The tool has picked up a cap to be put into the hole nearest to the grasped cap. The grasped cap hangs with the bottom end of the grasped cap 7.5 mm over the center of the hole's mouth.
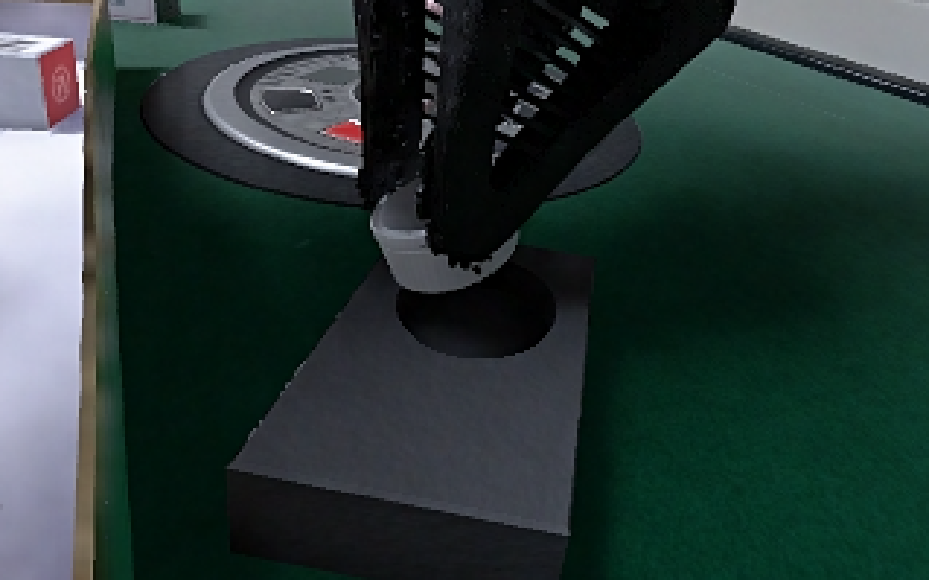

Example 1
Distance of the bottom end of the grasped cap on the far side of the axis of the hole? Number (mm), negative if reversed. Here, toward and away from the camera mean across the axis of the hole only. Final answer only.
8
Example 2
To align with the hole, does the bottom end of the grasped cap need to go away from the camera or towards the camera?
Towards
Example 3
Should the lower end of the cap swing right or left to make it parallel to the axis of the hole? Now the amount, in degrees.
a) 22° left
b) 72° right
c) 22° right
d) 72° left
a
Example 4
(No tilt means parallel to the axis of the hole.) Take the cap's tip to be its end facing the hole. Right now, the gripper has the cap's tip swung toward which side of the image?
Right
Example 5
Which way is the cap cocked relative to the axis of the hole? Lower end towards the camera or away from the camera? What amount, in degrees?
1° away
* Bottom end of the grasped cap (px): (458, 251)
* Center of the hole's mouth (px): (478, 301)
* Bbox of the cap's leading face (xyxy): [395, 215, 520, 295]
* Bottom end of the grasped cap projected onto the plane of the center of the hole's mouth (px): (455, 278)
